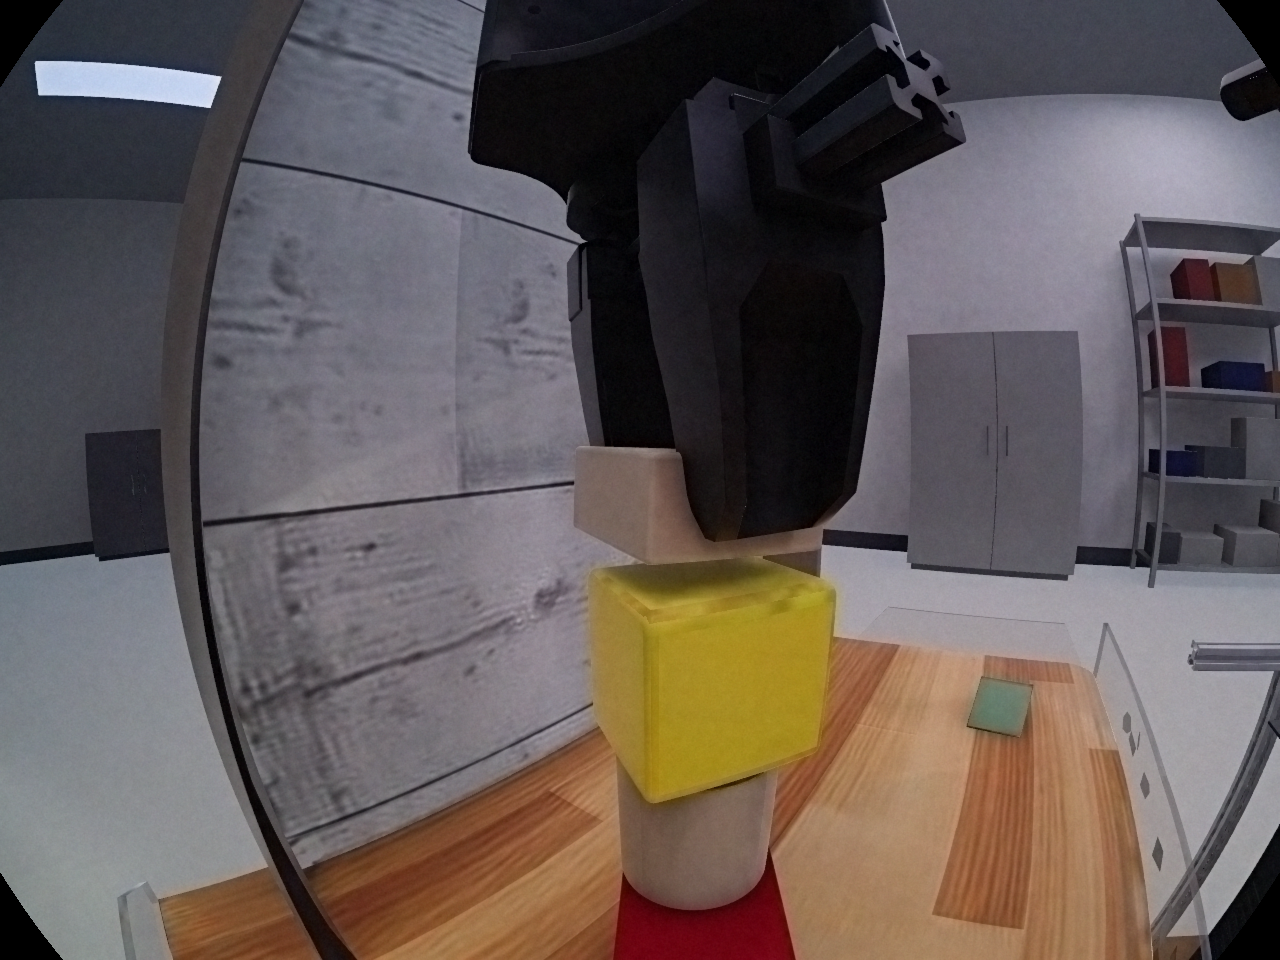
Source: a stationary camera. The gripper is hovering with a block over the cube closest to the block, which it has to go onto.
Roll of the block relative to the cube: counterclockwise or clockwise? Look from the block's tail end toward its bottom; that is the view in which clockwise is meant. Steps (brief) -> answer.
Across its bottom, its midline runs from x=602, y=544 to x=763, y=535
Matched to the cube, that would run from x=599, y=542 to x=768, y=537
So it's rolled about 5° counterclockwise
=> Counterclockwise

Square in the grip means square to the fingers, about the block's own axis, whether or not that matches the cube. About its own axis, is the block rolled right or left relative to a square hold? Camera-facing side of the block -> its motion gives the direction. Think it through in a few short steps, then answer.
Across its bottom, its midline runs from x=602, y=544 to x=763, y=535
Square in the fingers, that would run from x=599, y=542 to x=768, y=537
So it's rolled about 6° right
=> Right

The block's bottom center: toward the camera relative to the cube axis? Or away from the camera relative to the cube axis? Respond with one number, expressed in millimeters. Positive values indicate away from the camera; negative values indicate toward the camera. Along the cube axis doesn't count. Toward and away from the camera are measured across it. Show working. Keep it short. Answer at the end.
Bottom at x=690, y=540, cube at x=705, y=573
Gap along the axis ≈ 4.4 mm
Pushed straight on, it lands at x=690, y=567
Its miss has a component of 6.7 px away from the camera
Scale that way ≈ 1.62 px/mm
Offset = 6.7 / 1.62 = 4.1 mm
=> 4.1

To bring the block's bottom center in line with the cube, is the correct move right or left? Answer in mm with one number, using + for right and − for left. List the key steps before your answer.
Bottom at x=690, y=540, cube at x=705, y=573
Gap along the axis ≈ 4.4 mm
Pushed straight on, it lands at x=690, y=567
Its miss has a component of 15.3 px left
Scale that way ≈ 6.44 px/mm
Offset = 15.3 / 6.44 = 2.4 mm
=> 2.4

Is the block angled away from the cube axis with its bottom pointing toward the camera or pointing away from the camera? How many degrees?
Toward, 1 degree

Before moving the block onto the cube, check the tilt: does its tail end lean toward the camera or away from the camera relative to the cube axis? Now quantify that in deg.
Away, 1 degree

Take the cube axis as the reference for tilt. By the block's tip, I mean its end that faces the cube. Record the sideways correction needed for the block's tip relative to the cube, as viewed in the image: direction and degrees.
Right, 3°

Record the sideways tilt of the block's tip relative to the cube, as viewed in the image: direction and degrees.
Left, 3°

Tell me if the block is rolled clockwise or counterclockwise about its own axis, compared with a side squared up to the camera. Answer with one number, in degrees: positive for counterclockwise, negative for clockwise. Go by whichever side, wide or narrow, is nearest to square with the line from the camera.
31

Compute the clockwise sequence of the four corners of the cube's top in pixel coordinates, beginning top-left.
x=588, y=563, x=742, y=547, x=840, y=582, x=646, y=615

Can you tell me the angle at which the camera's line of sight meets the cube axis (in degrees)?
75 degrees

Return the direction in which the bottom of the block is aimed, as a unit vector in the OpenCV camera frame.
[-0.04, 1.00, 0.06]

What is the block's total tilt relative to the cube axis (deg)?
3 degrees
